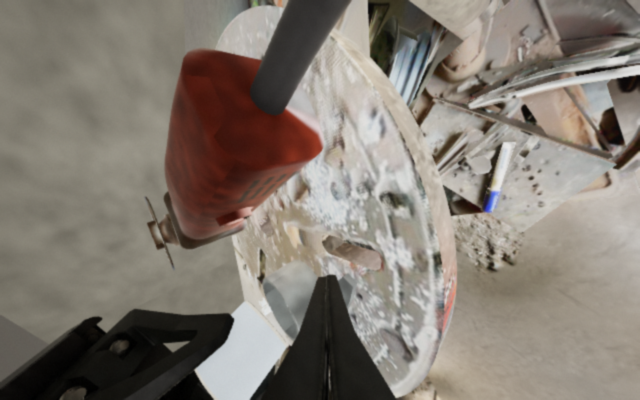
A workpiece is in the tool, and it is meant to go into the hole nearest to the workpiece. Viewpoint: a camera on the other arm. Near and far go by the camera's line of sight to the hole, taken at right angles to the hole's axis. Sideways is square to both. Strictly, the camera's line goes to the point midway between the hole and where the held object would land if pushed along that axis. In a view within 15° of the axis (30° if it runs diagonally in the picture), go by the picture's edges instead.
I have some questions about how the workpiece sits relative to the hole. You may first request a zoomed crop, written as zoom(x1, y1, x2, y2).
zoom(140, 230, 310, 400)
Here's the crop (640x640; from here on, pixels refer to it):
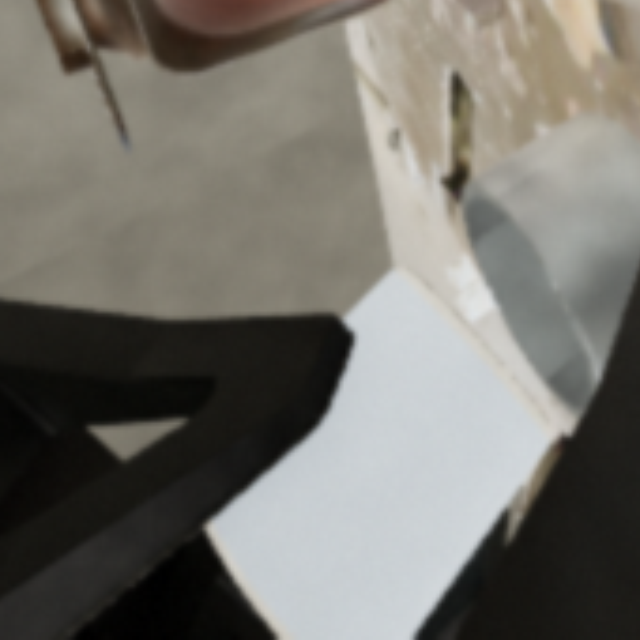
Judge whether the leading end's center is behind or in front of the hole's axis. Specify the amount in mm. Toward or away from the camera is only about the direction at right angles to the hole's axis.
Hard to tell from this view: probably between 3.0 mm in front and 7.0 mm behind. I'd look again from closer, or from another side.
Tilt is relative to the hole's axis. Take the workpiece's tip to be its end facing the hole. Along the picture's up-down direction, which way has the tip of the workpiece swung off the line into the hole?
Upward
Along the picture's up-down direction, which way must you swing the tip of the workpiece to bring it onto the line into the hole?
Downward
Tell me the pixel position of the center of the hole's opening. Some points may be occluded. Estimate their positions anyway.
(523,299)
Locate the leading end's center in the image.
(475,345)
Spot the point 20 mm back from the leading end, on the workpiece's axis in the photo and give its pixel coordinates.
(362,479)
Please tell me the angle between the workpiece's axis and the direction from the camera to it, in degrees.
87 deg
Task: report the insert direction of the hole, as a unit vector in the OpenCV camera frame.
[0.73, -0.31, 0.61]
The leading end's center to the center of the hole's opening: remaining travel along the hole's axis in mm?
8.1 mm
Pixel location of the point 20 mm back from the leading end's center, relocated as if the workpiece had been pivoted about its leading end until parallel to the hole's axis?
(342,448)
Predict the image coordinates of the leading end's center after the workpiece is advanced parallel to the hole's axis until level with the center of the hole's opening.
(521,310)
